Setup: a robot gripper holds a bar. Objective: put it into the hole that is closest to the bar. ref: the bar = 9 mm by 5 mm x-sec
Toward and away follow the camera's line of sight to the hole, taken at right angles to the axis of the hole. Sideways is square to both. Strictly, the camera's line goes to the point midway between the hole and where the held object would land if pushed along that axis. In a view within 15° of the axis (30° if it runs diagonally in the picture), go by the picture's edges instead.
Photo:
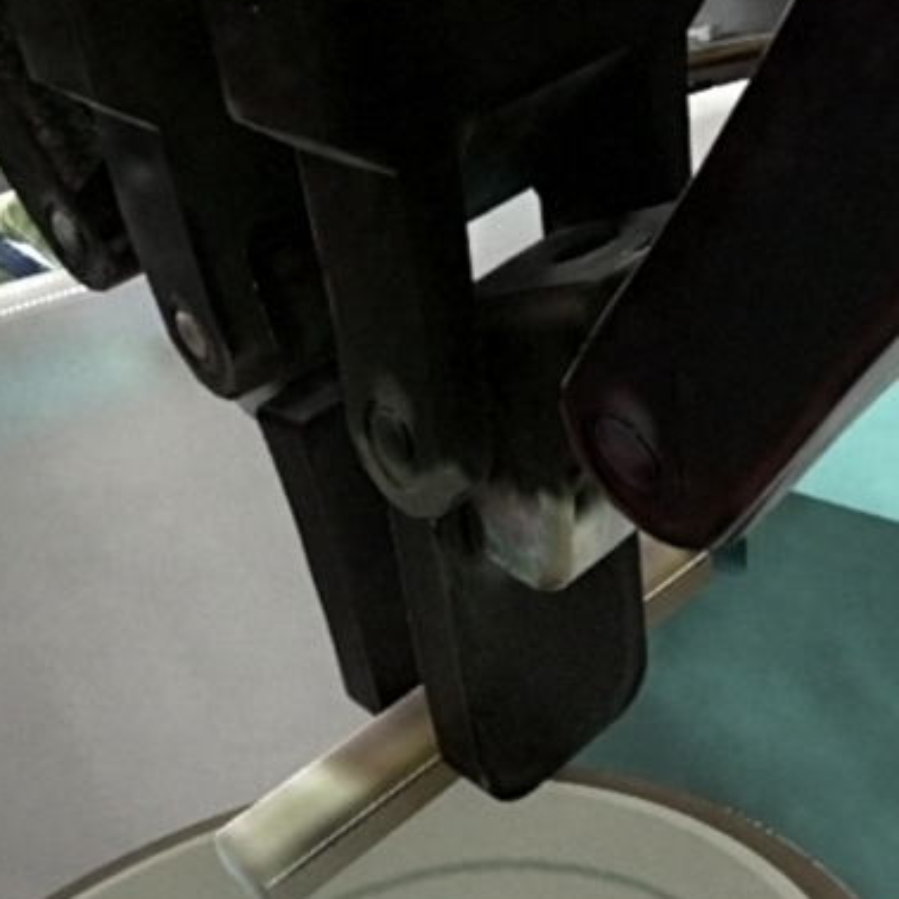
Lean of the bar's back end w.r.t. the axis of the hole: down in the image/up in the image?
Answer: Down
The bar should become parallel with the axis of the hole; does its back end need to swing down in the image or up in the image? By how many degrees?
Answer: 5° up
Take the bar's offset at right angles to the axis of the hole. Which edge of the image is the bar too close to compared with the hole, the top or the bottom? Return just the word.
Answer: top
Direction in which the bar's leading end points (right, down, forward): [0.73, -0.48, 0.49]
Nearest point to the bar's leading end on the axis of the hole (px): [679, 562]
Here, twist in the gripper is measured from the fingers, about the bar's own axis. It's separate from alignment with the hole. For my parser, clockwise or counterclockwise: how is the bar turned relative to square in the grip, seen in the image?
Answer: clockwise
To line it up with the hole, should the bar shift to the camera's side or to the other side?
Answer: the other side
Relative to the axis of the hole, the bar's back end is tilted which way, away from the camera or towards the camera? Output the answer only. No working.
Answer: Away
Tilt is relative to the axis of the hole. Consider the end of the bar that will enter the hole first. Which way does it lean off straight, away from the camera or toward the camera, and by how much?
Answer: Toward the camera, 6°
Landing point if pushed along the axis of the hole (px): [712, 532]
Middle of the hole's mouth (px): [709, 543]
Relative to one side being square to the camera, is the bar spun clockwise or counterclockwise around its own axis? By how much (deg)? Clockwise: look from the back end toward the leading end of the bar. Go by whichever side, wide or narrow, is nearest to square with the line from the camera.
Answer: 36° counterclockwise
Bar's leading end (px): [681, 550]
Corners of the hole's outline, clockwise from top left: [673, 507], [746, 531], [747, 581], [675, 555]
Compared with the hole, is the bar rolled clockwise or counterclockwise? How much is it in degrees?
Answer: 11° clockwise
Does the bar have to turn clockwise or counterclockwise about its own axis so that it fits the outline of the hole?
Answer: Counterclockwise
